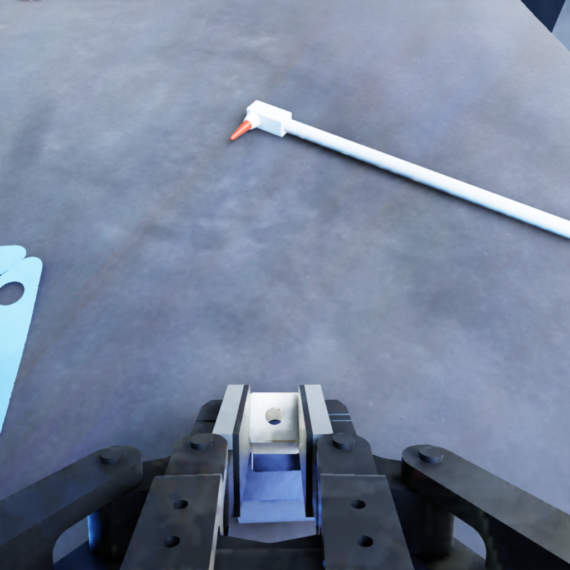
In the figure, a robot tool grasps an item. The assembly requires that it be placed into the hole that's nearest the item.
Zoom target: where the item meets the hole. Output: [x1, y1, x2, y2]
[190, 400, 320, 530]
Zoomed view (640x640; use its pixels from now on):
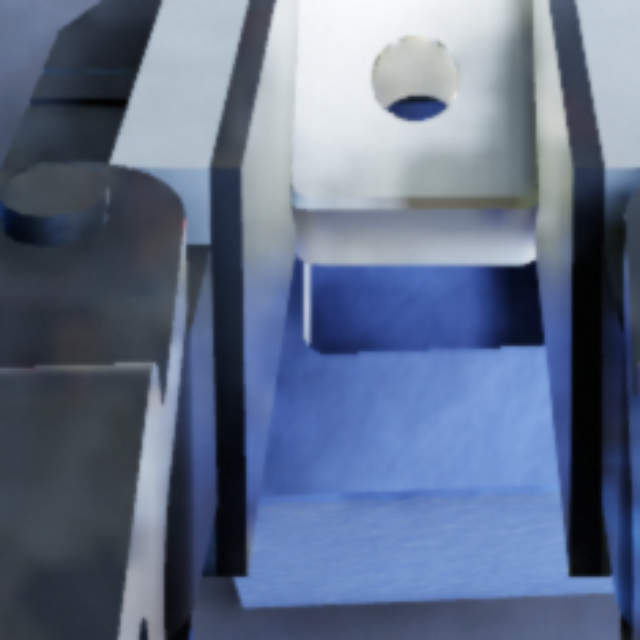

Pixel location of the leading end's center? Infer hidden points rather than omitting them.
[418, 145]

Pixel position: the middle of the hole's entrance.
[428, 222]

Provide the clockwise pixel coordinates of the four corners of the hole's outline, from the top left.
[305, 107], [545, 98], [560, 345], [304, 355]

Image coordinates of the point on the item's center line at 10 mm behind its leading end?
[416, 89]

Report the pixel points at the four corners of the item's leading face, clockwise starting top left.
[303, 29], [537, 29], [541, 267], [292, 267]

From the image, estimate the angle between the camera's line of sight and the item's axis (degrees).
20.3

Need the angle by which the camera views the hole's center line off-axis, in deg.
19.7

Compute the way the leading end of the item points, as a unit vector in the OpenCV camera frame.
[0.00, 0.60, 0.80]

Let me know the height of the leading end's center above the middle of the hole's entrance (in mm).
6.8

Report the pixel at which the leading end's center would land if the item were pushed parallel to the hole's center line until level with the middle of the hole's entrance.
[420, 181]

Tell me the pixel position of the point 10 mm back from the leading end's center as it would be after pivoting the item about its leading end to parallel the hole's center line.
[416, 86]

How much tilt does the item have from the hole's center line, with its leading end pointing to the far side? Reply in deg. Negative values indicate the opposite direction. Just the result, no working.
1.1

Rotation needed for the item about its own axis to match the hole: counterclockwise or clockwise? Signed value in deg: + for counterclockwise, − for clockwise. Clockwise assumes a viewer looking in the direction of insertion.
2.3

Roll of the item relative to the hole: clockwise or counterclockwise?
Clockwise

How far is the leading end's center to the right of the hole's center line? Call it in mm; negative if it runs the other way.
-0.5

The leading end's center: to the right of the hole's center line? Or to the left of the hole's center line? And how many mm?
0.5 mm left

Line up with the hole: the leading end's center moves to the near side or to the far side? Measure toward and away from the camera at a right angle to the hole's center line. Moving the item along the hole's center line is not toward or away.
Near side
